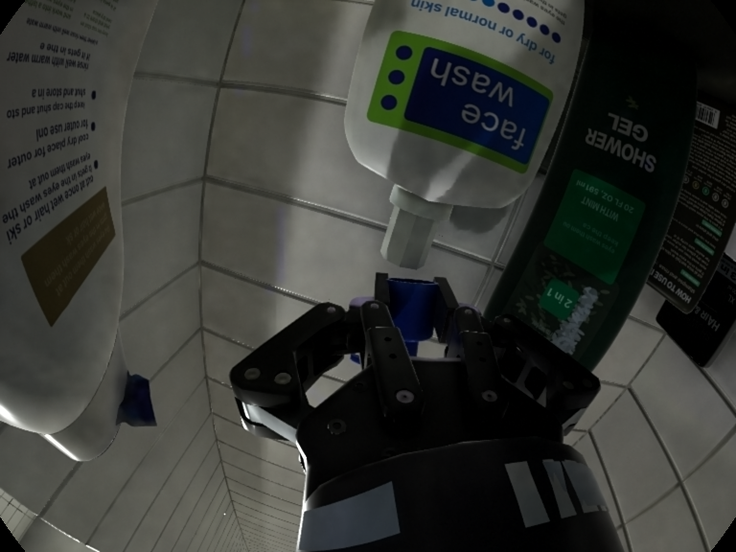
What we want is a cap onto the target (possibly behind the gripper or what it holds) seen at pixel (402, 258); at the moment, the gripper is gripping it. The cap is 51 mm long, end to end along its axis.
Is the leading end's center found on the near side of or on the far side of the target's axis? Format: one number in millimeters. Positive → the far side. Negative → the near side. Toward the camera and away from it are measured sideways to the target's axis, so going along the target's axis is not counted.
-1.6
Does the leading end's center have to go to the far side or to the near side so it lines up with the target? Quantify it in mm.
far side, 1.6 mm
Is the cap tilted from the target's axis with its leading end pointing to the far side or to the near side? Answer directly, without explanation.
far side
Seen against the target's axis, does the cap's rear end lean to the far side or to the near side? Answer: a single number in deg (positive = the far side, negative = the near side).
-20
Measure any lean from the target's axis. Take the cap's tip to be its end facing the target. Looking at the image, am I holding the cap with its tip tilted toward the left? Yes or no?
Yes
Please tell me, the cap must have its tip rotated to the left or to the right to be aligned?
To the right.
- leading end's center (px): (412, 280)
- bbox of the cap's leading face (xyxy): [385, 277, 438, 284]
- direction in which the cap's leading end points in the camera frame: [0.07, -0.99, -0.07]
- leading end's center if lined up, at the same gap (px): (396, 273)
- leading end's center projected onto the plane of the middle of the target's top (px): (417, 265)
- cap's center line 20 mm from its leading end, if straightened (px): (400, 309)
